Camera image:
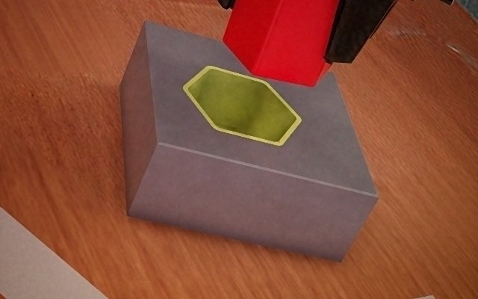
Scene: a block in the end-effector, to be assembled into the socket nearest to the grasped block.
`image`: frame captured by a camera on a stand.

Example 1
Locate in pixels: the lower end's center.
(276, 52)

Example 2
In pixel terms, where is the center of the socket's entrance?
(241, 104)

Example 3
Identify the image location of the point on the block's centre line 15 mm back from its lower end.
(289, 18)

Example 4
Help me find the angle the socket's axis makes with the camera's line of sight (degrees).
61

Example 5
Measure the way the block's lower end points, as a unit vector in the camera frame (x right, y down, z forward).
[-0.30, 0.77, 0.56]

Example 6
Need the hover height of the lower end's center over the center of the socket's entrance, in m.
0.0242

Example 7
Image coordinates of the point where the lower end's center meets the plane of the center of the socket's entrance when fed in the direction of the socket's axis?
(251, 104)

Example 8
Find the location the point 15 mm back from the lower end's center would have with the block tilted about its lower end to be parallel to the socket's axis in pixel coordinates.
(292, 18)

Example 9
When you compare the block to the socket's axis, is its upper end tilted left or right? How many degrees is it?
4 deg left

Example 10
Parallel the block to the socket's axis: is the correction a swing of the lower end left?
yes

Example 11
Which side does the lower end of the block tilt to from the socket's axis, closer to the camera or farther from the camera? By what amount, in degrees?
2 deg farther

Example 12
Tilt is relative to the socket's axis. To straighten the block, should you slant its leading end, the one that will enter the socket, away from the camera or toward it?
toward

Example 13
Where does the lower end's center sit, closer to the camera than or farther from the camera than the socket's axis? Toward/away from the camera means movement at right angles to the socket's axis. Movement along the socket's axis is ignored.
farther

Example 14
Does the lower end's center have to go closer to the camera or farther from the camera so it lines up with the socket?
closer
